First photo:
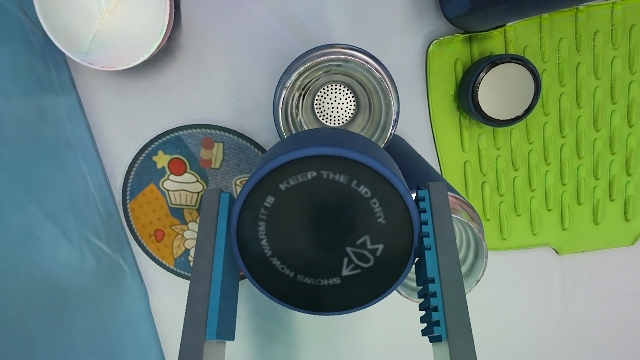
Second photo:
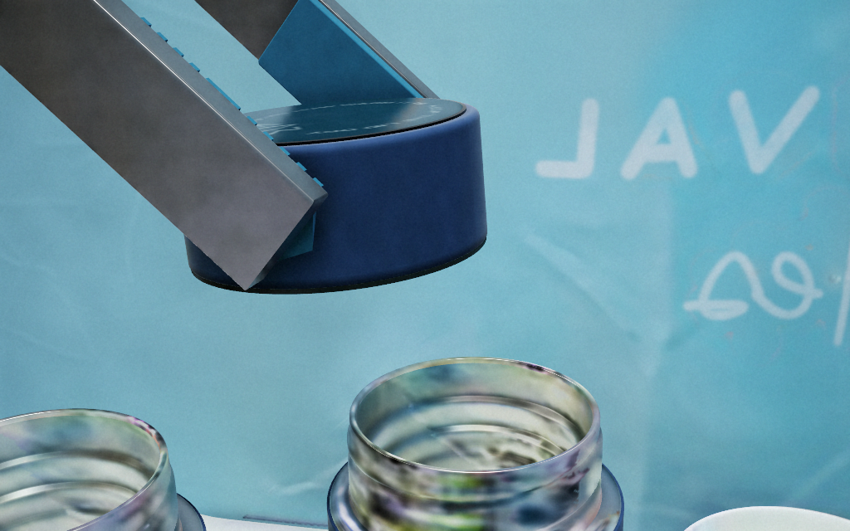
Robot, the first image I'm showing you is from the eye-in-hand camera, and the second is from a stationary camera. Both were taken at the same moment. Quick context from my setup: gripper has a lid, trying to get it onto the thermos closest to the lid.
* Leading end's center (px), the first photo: (326, 205)
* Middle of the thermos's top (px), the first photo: (336, 115)
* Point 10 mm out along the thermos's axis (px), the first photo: (336, 118)
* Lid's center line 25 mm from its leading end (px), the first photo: (324, 236)
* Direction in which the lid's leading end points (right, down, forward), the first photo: [0.04, -0.35, 0.94]
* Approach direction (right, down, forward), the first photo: [0.03, -0.28, 0.96]
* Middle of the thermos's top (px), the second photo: (474, 407)
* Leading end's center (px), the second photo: (339, 247)
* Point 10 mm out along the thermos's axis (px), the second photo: (473, 363)
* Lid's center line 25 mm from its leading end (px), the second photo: (326, 130)
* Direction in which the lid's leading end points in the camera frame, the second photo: [0.08, 0.96, 0.28]
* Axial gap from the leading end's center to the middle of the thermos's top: 30.5 mm
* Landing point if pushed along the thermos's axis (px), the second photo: (346, 376)
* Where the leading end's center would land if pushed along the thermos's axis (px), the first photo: (327, 183)
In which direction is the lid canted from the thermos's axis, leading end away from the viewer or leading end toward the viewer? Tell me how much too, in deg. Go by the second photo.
Toward, 3 degrees
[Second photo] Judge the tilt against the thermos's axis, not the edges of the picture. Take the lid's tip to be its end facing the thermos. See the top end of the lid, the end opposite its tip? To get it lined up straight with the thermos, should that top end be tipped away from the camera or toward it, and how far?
Toward the camera, 3 degrees.
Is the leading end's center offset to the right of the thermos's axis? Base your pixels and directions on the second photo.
No
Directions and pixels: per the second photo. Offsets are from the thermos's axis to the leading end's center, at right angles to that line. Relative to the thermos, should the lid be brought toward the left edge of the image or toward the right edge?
It should be brought toward the right edge.
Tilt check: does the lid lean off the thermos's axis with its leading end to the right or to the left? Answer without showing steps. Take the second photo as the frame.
Right
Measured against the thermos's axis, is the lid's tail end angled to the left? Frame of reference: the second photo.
Yes
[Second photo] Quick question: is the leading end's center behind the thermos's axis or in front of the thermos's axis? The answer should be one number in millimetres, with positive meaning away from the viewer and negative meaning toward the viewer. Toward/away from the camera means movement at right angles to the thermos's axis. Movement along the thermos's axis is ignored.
+16.8
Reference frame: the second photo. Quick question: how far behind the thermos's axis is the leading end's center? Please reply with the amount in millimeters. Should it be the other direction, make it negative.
+16.8
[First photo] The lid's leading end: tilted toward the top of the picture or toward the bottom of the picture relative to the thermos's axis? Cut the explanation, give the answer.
Up
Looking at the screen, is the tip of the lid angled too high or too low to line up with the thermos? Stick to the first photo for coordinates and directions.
Too high
